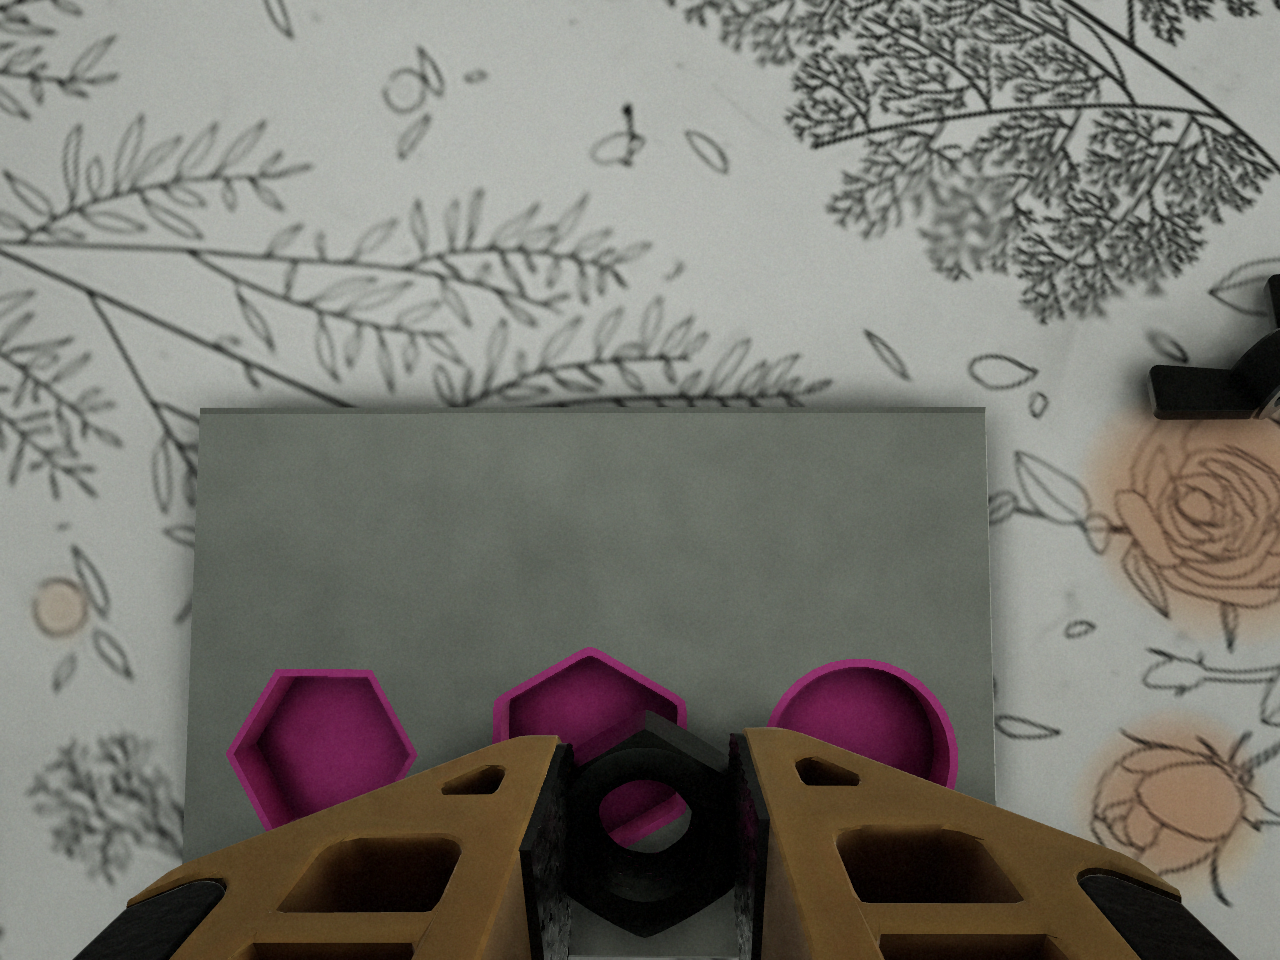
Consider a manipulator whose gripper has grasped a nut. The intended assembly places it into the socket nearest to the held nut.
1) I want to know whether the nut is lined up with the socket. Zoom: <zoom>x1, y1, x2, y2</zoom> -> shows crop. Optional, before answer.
<zoom>450, 460, 950, 960</zoom>
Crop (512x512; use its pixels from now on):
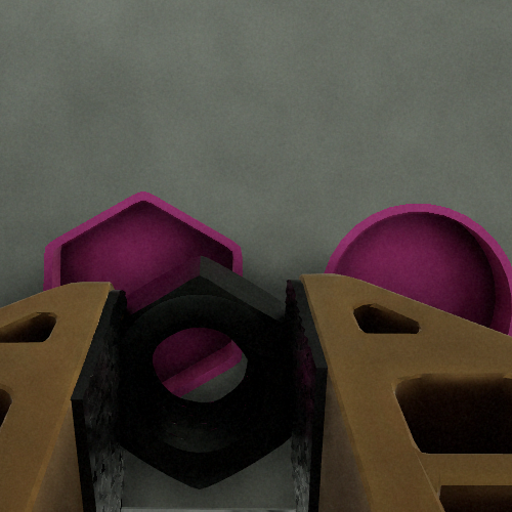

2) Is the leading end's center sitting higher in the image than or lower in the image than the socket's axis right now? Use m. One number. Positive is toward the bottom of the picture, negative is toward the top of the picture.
0.0025

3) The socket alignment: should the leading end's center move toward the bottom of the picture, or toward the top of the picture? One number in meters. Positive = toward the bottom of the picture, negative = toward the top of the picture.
-0.0025

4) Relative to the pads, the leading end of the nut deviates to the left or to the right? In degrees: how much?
0°

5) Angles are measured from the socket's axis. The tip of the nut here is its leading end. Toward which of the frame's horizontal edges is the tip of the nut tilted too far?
Toward the top edge

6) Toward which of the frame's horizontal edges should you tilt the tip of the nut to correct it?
Toward the bottom edge

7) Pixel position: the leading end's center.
(200, 349)

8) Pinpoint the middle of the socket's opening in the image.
(142, 302)

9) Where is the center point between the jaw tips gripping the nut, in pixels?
(200, 314)

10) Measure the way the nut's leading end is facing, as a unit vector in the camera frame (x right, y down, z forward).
[0.02, 0.03, 1.00]

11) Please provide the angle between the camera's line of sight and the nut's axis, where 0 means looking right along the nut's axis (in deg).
17°

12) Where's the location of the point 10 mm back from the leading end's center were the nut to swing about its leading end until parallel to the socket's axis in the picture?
(199, 378)

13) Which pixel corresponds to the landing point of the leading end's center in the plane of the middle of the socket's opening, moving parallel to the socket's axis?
(201, 325)
